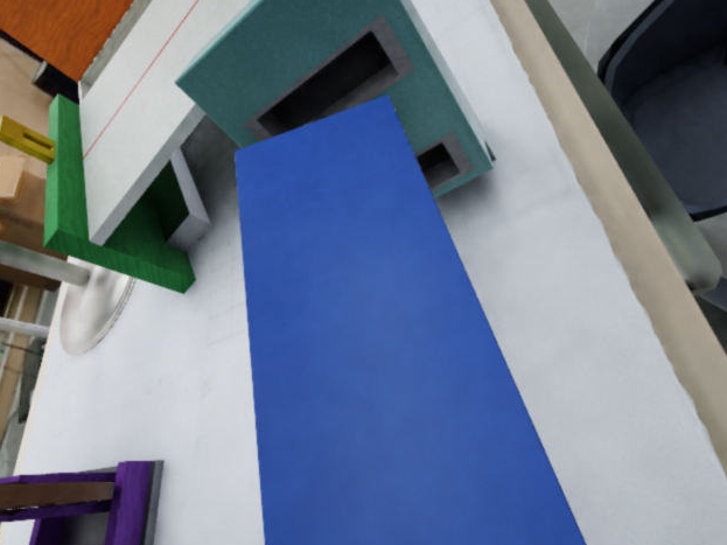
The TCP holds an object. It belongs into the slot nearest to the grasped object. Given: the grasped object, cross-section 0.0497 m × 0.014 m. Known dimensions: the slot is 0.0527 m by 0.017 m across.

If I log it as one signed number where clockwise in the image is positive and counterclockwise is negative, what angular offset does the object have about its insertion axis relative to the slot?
21°
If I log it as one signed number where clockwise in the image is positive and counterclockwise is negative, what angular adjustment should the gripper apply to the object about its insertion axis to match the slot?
-21°
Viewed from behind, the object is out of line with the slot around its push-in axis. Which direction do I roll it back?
Counterclockwise
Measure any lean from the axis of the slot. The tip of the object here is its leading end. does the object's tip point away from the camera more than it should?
no
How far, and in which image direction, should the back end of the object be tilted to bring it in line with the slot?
15° to the left
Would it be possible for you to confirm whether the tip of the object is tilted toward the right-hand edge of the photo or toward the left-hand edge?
It is tilted toward the left-hand edge.
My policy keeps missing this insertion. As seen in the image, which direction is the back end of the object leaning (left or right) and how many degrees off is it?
Right, 15 degrees
